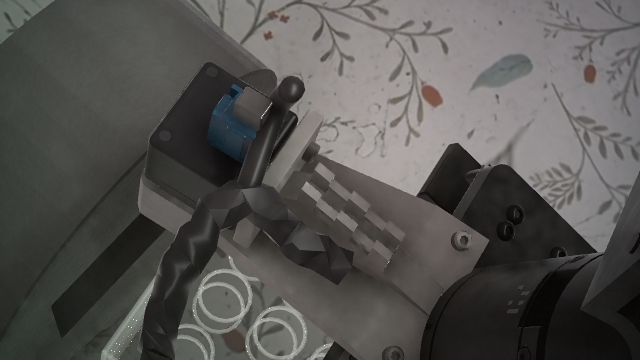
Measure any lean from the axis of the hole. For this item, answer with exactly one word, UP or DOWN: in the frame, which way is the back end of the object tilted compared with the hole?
UP
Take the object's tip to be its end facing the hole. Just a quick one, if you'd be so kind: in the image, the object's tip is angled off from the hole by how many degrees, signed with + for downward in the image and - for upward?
+7°
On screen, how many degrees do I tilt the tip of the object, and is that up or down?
7°, up
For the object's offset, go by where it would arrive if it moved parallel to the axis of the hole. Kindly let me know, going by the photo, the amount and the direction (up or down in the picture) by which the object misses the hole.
Down, 3.0 mm
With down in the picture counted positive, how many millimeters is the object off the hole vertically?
3.0 mm
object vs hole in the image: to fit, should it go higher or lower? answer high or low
high
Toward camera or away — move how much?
13.5 mm toward the camera.
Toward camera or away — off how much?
13.5 mm away from the camera.
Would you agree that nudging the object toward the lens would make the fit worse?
No
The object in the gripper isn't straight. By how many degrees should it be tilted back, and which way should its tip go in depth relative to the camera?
6°, tip away from the camera
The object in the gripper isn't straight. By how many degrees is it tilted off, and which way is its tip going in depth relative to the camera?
6°, tip toward the camera
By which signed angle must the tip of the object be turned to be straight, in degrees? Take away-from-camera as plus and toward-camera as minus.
+6°
